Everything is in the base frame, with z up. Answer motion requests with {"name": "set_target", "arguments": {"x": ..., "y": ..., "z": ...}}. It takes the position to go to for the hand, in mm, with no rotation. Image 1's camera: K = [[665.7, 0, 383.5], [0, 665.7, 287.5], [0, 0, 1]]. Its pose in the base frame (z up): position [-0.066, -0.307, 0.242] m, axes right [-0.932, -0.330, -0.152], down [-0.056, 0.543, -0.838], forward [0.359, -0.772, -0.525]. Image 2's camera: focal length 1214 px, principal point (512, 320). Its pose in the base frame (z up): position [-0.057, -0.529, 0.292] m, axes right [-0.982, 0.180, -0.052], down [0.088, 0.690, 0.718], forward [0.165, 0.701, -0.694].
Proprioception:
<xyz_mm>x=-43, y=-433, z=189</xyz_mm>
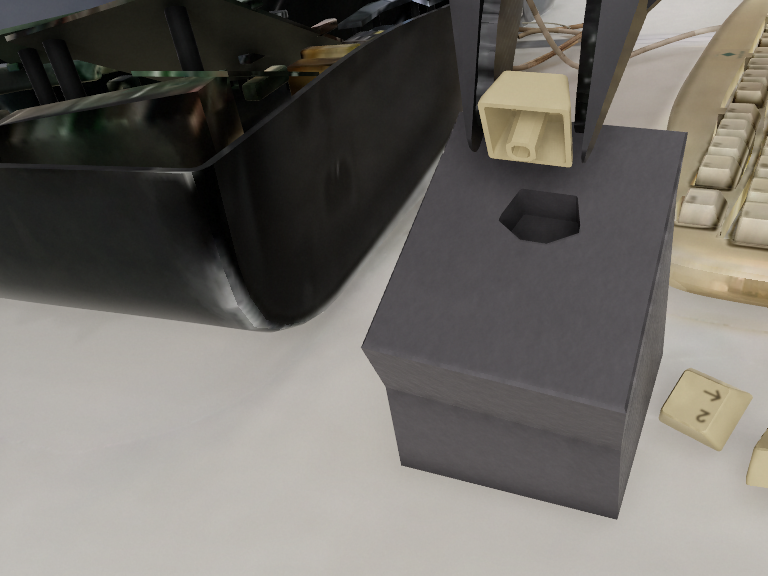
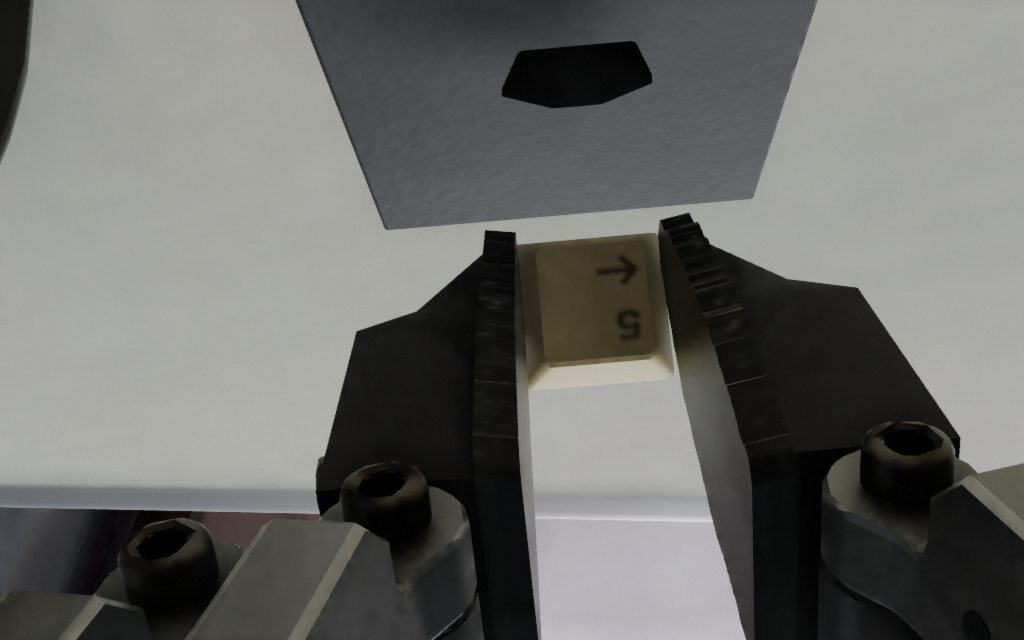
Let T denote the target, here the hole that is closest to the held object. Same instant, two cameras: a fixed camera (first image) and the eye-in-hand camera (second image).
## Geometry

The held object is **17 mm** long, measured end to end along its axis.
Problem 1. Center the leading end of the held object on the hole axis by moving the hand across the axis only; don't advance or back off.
{"name": "set_target", "arguments": {"x": -44, "y": -432, "z": 189}}
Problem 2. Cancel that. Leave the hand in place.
{"name": "set_target", "arguments": {"x": -43, "y": -433, "z": 189}}
